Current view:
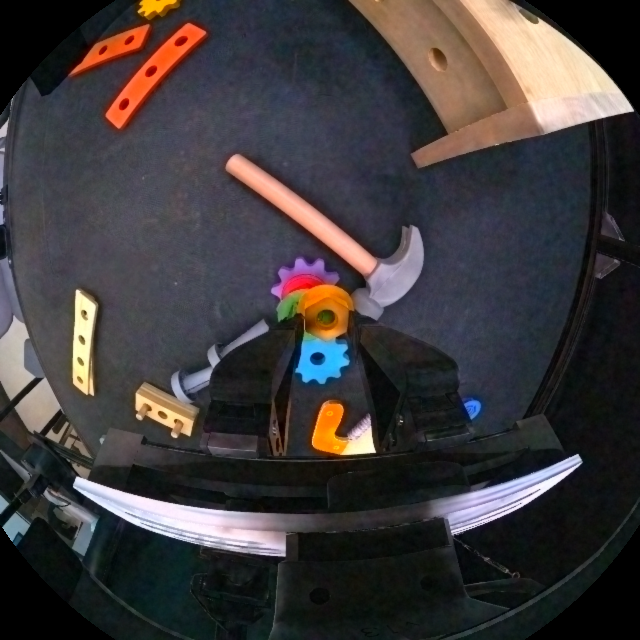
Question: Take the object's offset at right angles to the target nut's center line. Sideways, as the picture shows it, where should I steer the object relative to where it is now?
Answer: Further left
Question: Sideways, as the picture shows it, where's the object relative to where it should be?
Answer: Too far right
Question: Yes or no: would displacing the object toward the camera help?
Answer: No
